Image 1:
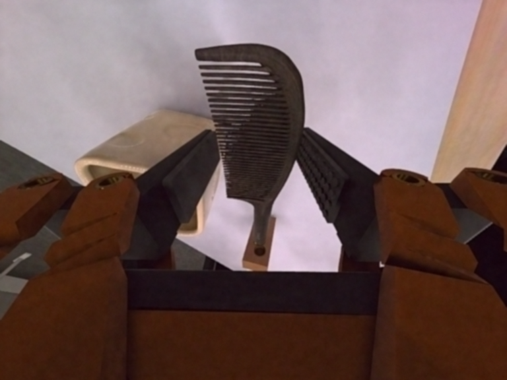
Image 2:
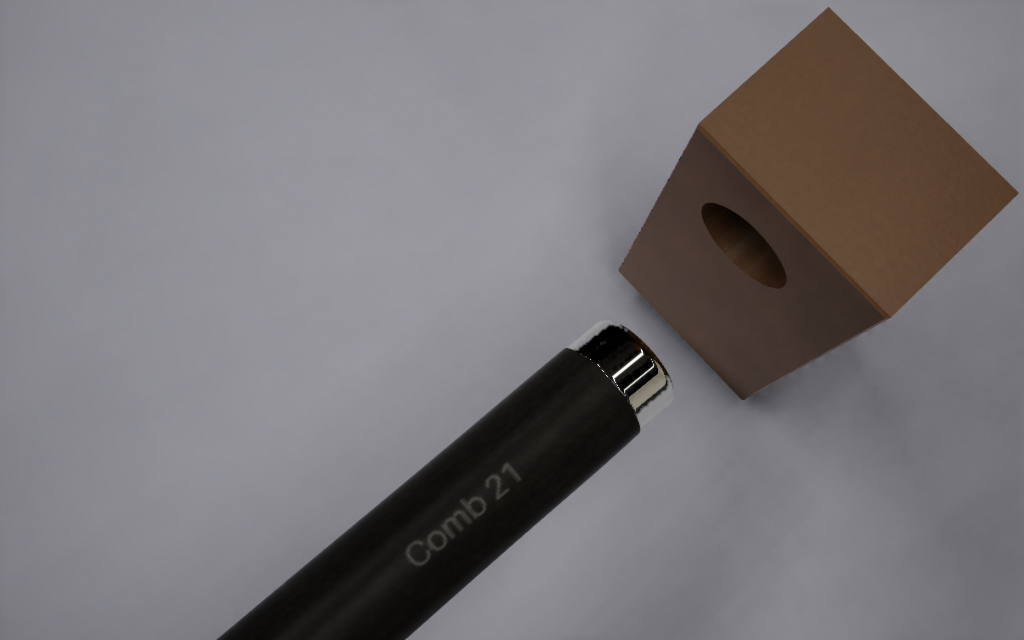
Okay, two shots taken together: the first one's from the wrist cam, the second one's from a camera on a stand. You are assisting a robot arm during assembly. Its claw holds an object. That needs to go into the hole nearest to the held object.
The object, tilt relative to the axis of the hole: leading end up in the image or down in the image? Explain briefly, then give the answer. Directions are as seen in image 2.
Leading end at [640, 357]
50 mm back along its center line: [413, 552]
If it were straight, that would be at [420, 562]
The difference has a component of 12.2 px up in the image
At about 6.27 px/mm, that's 12.2 / 6.27 = 1.9 mm
Its back end leans asin(1.9 / 50) = 2° that way, so its leading end points down in the image
=> down
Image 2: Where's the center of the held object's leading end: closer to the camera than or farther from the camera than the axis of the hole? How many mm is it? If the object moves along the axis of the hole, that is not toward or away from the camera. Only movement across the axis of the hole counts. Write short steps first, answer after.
Image 2: leading end at [640, 357], hole at [743, 245]
Image 1: leading end at [259, 240], hole at [259, 250]
Let g be the gap along the axis, d the offset away from image 2's camera, and s the offset downward in image 2
s ≈ 2.0 mm
In image 2 it looks 25.3 mm out along the axis: 0.94 g + 0.34 d = 25.3
In image 1 it looks 13.6 mm out along the axis: 0.42 g + 0.89 d + 0.15 s = 13.6
Solving: g = 25.9 mm, d = 2.7 mm
=> 2.7 mm farther
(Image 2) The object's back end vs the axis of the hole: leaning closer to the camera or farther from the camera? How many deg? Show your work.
If it were straight, the object would be seen about 77° from end-on
It's seen about 70° from end-on
Its back end leans 77 - 70 = 7° closer to the camera, so its leading end points farther from the camera
=> 7° closer
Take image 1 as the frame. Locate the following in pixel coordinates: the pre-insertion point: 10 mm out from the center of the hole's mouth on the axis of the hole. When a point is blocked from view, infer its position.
[259, 247]
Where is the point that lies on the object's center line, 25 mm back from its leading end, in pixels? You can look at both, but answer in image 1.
[260, 233]
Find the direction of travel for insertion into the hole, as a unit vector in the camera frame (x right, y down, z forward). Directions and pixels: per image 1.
[-0.01, 0.73, 0.68]
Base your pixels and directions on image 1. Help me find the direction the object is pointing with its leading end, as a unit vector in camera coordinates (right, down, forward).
[-0.01, 0.64, 0.77]
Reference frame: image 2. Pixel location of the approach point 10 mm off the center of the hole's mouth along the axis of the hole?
[701, 284]
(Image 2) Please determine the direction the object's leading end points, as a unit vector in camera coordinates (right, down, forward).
[0.75, -0.61, 0.28]
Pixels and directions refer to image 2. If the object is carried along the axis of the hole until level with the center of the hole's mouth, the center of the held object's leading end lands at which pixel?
[747, 258]
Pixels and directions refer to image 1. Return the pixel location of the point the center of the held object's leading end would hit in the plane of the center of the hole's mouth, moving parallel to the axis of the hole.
[258, 248]
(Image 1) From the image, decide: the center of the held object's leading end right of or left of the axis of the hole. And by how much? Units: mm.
1.6 mm left
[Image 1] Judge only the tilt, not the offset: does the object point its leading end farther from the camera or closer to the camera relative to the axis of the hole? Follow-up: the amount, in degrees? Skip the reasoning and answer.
7° farther
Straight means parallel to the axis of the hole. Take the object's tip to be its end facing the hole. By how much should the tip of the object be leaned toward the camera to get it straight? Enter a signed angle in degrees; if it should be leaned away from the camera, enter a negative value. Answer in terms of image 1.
7°
